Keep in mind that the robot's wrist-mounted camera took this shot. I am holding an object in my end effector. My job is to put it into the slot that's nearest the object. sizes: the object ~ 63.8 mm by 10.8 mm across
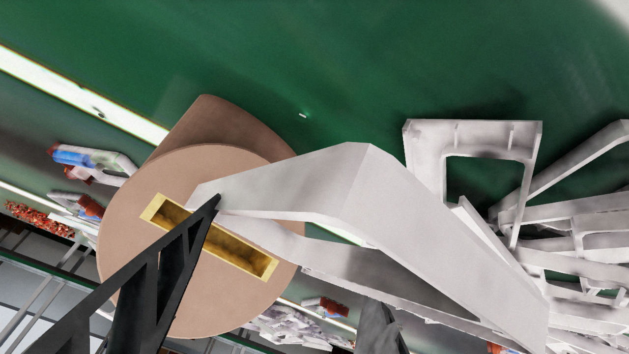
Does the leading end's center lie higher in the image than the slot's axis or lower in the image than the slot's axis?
higher
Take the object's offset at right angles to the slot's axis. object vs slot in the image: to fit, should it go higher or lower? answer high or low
low
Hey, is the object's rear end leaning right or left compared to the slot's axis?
right
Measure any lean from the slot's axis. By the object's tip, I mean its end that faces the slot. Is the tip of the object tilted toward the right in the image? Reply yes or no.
no
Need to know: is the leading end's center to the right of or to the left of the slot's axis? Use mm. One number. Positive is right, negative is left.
12
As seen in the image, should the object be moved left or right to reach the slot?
Left
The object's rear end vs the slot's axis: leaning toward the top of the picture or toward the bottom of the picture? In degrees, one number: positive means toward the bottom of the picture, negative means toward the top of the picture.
-9
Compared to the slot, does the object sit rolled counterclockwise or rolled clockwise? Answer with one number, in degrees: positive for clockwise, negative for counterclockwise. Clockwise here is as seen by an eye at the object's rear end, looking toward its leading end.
-1
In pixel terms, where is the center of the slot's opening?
[217, 241]
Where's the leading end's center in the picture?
[256, 233]
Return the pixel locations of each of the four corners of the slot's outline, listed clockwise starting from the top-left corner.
[166, 198], [272, 258], [260, 277], [149, 220]
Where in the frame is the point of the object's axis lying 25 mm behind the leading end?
[283, 238]
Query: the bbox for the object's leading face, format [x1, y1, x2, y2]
[182, 184, 314, 273]
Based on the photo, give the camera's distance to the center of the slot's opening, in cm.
16.0 cm
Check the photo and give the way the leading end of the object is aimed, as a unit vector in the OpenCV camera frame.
[-0.56, 0.09, 0.83]
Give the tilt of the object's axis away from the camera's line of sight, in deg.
23
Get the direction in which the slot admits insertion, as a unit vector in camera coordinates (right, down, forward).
[-0.46, -0.07, 0.88]
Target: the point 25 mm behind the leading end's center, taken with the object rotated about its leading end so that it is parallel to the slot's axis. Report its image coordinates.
[276, 250]
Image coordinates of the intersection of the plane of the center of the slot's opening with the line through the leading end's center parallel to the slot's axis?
[240, 219]
